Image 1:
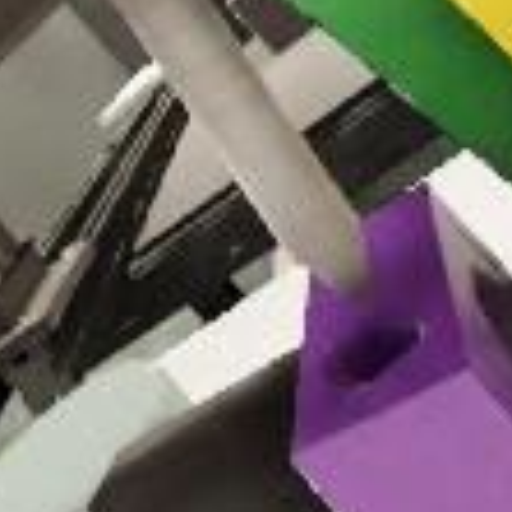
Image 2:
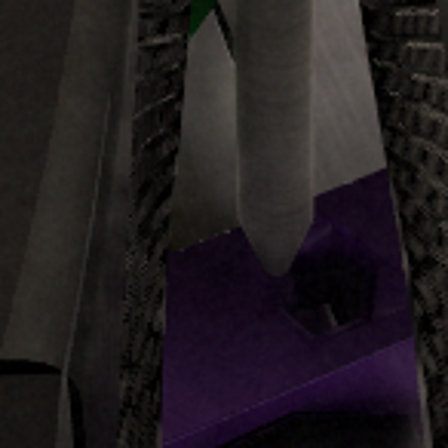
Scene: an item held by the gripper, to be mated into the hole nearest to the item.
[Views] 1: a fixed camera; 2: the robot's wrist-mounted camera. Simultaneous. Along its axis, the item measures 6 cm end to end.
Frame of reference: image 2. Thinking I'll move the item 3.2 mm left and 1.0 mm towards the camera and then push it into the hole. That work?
Not yet. That move goes the wrong way. Swing the item's upper end 10° left and 11° towards the camera, pivoting on its bottom. Shift the item 3.2 mm right and 1.0 mm towards the camera. Then guide it straight in.

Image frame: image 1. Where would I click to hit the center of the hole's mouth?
[370, 346]

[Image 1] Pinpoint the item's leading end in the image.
[361, 295]

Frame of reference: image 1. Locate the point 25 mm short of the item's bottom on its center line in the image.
[188, 39]

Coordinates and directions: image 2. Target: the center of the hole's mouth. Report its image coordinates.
[321, 281]

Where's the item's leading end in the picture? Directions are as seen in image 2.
[276, 266]

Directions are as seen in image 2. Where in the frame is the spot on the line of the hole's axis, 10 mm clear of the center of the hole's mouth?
[306, 218]

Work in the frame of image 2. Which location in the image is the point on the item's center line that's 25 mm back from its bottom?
[273, 26]

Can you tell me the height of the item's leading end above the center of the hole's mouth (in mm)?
2.4 mm

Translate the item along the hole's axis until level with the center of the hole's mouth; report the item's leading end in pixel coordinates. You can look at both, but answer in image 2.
[280, 281]

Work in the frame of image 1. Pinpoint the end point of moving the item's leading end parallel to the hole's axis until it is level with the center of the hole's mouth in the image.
[383, 319]

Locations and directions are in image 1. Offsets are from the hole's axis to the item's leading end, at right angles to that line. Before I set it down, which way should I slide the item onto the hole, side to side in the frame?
Left

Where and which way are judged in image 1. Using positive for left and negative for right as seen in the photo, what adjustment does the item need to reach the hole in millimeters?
+2.1 mm

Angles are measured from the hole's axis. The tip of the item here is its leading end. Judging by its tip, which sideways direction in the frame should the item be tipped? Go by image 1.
Right

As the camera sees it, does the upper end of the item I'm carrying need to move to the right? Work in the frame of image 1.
No
